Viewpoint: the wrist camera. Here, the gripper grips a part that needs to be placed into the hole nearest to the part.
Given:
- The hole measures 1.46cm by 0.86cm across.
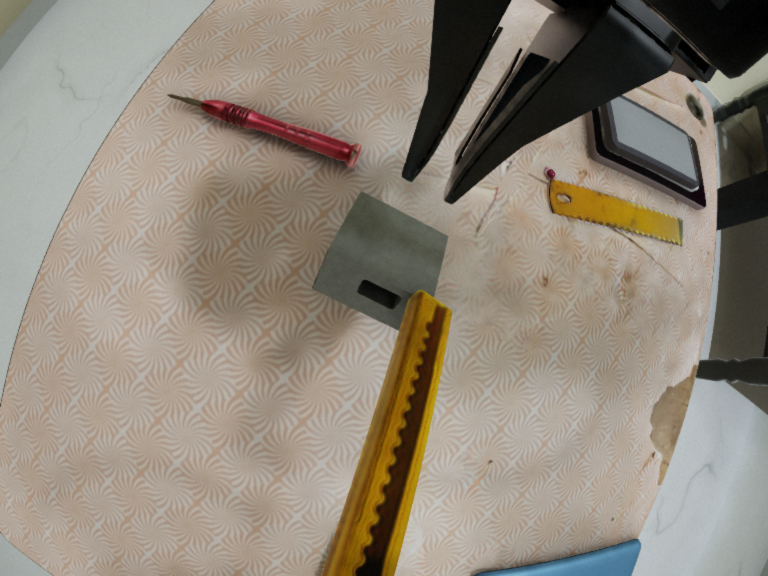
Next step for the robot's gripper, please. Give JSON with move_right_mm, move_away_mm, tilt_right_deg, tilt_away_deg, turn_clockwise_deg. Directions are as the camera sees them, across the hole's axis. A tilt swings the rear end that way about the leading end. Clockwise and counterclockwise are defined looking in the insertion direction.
{"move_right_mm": -17.4, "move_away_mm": 5.3, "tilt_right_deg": 0, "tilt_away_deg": 5, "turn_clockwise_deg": -10}
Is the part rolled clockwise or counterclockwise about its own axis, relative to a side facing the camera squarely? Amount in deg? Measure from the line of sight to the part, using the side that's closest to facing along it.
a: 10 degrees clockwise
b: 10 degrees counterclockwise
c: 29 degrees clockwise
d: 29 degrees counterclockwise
c
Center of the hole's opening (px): (378, 294)
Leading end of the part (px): (430, 304)
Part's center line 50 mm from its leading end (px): (395, 444)
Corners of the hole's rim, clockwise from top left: (363, 278), (403, 297), (393, 310), (355, 292)
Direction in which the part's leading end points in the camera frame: [0.25, -0.66, 0.71]
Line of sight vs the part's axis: 45 degrees
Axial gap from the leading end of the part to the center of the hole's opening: 1 mm
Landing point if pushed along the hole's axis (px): (431, 300)
